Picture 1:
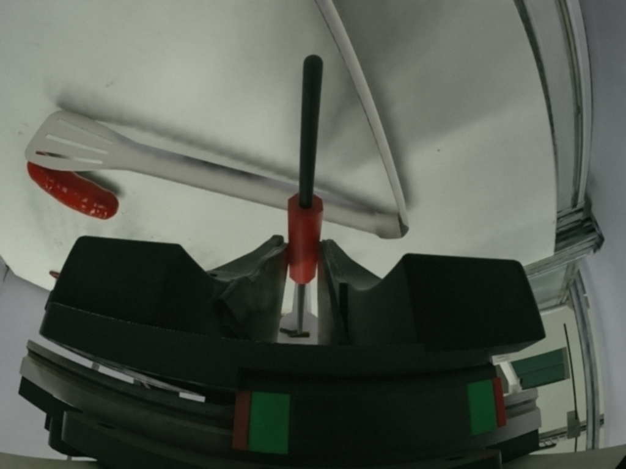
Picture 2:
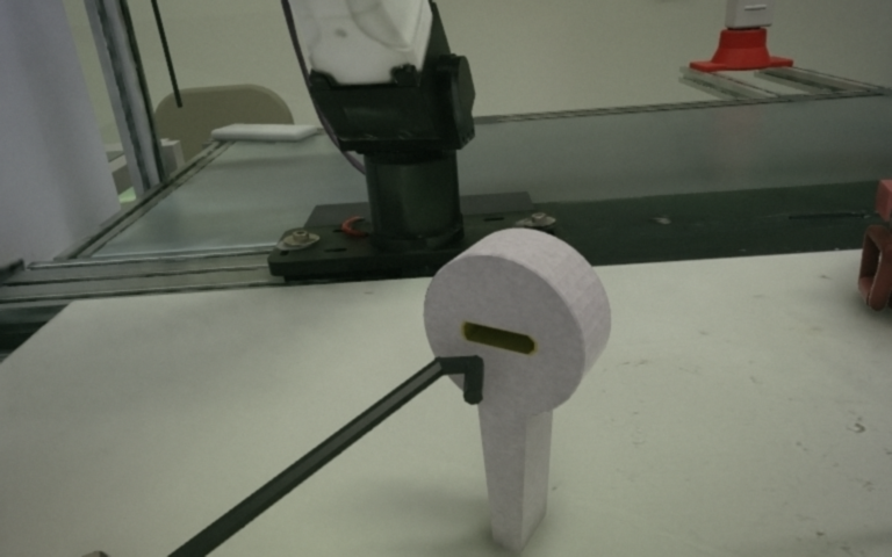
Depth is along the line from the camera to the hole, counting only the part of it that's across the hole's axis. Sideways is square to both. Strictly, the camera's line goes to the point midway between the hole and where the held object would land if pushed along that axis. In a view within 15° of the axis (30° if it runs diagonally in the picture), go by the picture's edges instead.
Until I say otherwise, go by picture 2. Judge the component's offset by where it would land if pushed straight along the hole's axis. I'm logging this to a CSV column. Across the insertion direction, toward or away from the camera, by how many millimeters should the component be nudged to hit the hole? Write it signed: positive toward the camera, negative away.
-3.4
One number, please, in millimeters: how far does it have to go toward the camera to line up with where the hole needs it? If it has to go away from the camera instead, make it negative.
-3.4 mm
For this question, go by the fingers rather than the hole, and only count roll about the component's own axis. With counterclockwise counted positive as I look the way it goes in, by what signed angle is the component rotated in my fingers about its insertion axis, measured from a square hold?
5°
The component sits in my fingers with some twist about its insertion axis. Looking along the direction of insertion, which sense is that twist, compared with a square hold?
Counterclockwise
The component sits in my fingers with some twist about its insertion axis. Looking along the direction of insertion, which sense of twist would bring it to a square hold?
Clockwise
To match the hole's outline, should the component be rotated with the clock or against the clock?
with
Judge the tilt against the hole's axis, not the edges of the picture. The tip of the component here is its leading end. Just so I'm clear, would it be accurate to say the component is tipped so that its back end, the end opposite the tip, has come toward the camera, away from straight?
No
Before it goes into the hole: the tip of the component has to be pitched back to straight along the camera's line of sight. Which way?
Away from the lens
